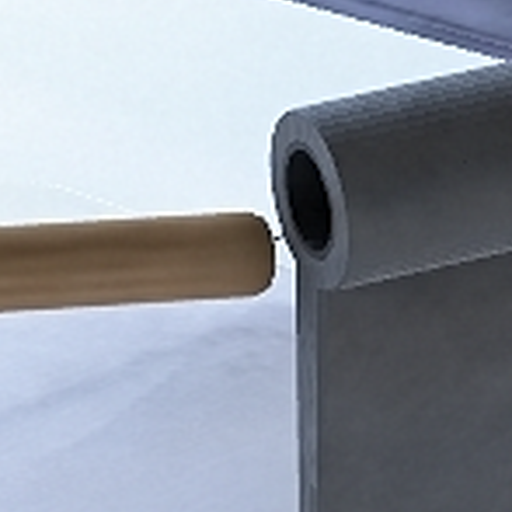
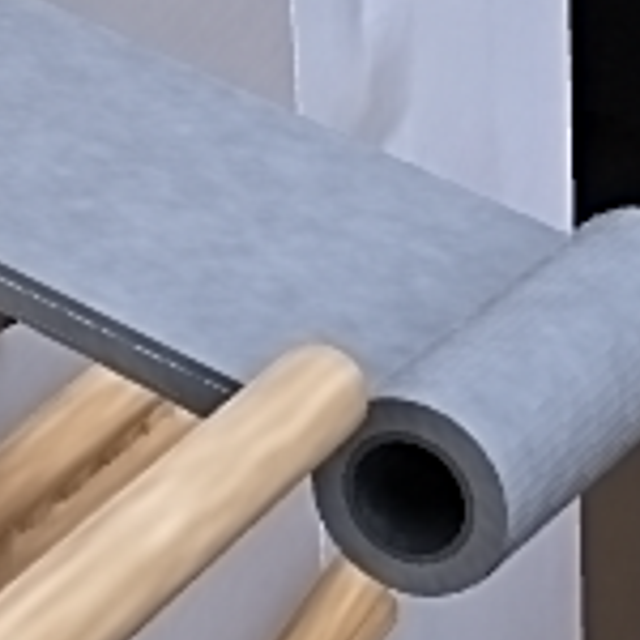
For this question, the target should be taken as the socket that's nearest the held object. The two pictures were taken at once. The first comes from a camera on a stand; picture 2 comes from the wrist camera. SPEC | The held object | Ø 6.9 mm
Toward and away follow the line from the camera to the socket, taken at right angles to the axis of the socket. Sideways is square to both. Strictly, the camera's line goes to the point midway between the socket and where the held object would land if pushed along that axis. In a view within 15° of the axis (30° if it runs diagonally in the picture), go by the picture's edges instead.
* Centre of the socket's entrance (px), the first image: [308, 200]
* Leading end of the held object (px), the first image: [264, 253]
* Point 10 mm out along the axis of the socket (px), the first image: [194, 226]
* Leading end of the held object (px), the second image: [325, 387]
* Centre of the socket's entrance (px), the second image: [408, 498]
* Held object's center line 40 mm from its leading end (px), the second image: [87, 597]
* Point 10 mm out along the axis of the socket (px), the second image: [338, 556]
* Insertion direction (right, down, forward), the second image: [0.60, -0.36, 0.71]
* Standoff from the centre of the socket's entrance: 1.2 mm
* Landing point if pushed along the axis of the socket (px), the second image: [333, 381]
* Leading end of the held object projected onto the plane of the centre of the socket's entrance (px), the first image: [278, 250]

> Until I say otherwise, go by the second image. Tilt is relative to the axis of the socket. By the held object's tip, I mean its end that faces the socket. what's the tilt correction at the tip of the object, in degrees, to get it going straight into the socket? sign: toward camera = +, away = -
+9°

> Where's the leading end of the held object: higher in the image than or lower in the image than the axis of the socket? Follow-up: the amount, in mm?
Higher, 9.3 mm

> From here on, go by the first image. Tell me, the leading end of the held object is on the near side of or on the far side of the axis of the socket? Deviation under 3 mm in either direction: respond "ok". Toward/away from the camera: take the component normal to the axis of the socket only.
Far side

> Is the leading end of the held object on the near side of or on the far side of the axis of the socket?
Far side

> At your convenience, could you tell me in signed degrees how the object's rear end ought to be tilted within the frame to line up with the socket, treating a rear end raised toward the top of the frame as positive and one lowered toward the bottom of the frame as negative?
-9°

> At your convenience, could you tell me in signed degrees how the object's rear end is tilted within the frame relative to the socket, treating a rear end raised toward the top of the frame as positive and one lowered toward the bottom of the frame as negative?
+9°
